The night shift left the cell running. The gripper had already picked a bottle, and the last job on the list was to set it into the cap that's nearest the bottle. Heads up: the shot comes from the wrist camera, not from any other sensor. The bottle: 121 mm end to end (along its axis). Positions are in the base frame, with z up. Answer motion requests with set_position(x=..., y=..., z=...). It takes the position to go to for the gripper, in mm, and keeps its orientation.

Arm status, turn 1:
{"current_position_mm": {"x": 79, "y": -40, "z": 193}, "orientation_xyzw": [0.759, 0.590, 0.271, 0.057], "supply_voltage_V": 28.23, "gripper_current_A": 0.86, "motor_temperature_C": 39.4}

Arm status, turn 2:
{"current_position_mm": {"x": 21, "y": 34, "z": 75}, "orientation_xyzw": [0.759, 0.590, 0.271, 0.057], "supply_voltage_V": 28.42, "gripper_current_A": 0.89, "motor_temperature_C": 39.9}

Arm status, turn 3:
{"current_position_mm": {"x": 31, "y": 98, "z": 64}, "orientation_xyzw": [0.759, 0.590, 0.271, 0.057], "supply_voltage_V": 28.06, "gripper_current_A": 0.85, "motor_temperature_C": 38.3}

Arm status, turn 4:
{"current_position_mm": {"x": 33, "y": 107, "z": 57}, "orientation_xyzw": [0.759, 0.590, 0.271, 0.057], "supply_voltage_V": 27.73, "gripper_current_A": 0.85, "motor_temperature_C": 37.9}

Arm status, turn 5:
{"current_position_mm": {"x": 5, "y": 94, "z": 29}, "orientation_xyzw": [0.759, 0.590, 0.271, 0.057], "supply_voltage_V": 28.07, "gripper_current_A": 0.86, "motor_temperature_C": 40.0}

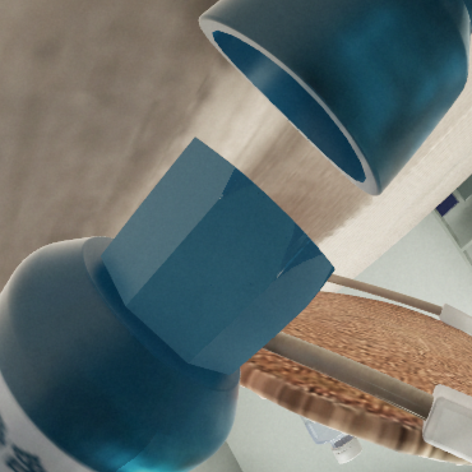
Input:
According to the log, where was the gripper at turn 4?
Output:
{"x": 33, "y": 107, "z": 57}
